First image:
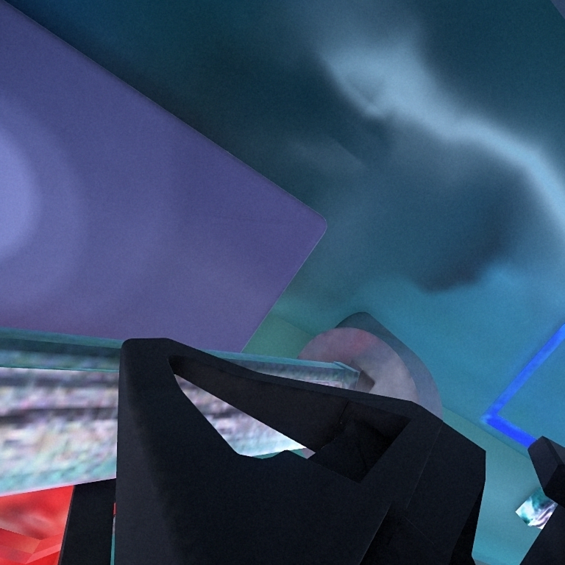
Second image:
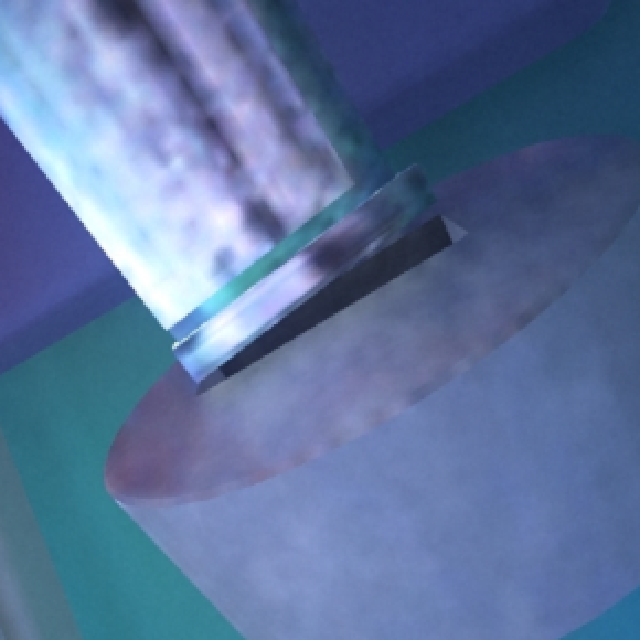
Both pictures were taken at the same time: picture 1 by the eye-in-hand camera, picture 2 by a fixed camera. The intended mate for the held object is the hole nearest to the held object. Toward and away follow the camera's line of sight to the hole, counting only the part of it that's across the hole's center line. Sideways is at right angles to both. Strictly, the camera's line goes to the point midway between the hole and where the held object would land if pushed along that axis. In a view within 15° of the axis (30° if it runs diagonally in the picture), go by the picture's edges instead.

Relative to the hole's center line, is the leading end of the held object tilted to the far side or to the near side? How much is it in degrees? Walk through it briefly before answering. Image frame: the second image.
If it were straight, the held object would be seen about 77° from end-on
It's seen about 83° from end-on
Its rear end leans 83 - 77 = 6° to the far side, so its leading end points to the near side
=> 6° to the near side
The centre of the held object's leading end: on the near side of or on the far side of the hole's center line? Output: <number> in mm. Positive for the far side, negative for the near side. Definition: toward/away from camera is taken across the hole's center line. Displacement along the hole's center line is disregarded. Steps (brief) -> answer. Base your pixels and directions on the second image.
The second image: leading end at x=304, y=294, hole at x=315, y=307
The first image: leading end at x=339, y=403, hole at x=342, y=401
Let g be the gap along the axis, d the offset away from the second image's camera, and s the offset to the right in the second image
s ≈ -0.4 mm
In the second image it looks 2.4 mm out along the axis: 0.97 g + 0.25 d = 2.4
In the first image it looks 0.7 mm across the axis (down is positive): -0.65 d - 0.76 s = 0.7
Solving: g = 2.6 mm, d = -0.6 mm
=> -0.6
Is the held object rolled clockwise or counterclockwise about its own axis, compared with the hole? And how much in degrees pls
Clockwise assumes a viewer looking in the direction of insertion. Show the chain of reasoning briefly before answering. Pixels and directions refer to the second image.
Across its leading end, its midline runs from x=196, y=376 to x=417, y=208
Matched to the hole, that would run from x=200, y=366 to x=431, y=205
So it's rolled about 18° counterclockwise
=> 18° counterclockwise
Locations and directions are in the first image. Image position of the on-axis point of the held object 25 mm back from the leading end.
x=306, y=404
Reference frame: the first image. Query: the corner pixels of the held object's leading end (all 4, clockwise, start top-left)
x=340, y=362, x=361, y=372, x=339, y=448, x=319, y=432
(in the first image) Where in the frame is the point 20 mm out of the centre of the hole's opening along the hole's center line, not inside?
x=319, y=403
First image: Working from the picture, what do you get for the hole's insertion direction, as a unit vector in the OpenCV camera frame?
[0.68, 0.25, 0.69]
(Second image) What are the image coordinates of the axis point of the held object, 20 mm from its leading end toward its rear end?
x=221, y=170
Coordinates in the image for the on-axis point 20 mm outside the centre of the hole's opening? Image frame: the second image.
x=239, y=182
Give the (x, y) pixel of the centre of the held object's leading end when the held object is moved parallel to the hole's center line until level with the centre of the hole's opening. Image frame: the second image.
x=313, y=309
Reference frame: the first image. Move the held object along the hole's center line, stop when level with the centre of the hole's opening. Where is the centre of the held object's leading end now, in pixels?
x=342, y=403
